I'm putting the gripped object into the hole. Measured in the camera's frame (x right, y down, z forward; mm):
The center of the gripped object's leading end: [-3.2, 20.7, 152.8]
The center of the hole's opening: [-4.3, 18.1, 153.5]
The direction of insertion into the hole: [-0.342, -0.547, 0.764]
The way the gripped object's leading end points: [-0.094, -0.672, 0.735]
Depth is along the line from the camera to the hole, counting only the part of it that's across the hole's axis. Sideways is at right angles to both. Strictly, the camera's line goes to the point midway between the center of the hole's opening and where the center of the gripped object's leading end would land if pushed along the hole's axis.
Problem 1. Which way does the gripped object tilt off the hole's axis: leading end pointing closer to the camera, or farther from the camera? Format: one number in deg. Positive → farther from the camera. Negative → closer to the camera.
-2
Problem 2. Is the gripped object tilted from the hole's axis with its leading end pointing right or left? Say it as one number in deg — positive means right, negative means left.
16
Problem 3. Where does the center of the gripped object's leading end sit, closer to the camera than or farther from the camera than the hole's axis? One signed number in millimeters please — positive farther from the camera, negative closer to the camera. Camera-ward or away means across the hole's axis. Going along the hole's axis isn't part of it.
1.7
